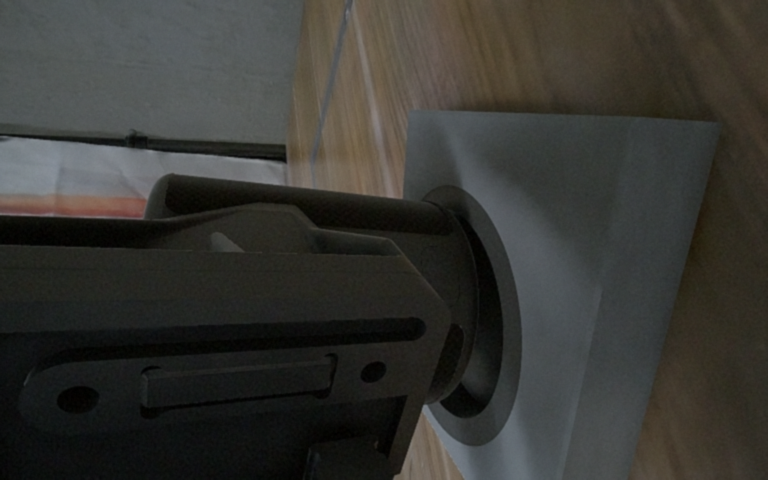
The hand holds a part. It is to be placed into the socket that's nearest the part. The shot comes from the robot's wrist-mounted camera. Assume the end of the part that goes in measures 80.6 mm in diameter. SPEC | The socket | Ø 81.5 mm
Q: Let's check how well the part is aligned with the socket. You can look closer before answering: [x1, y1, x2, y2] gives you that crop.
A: [220, 60, 620, 460]
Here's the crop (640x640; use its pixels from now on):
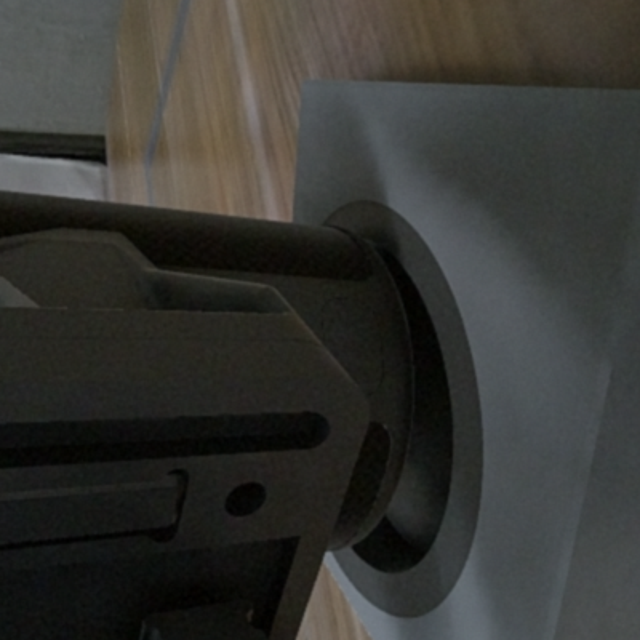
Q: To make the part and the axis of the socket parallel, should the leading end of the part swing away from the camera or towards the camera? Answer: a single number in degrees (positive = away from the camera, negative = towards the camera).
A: -4
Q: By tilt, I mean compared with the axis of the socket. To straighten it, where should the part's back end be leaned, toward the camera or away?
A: It should be leaned away from the camera.
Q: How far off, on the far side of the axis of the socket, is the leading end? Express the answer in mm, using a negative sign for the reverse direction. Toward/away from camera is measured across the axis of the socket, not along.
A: 5.5
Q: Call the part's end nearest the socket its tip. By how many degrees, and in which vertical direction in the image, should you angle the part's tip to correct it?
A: 5° up
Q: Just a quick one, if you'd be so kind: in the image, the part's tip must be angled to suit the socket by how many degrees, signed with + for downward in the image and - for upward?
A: -5°
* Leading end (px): (331, 383)
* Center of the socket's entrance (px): (359, 400)
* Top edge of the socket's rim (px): (341, 243)
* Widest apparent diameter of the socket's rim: 337 px
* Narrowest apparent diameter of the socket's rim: 149 px
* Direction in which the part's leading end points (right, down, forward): [0.93, 0.07, 0.37]
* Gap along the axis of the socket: 4.8 mm
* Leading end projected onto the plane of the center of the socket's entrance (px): (347, 382)
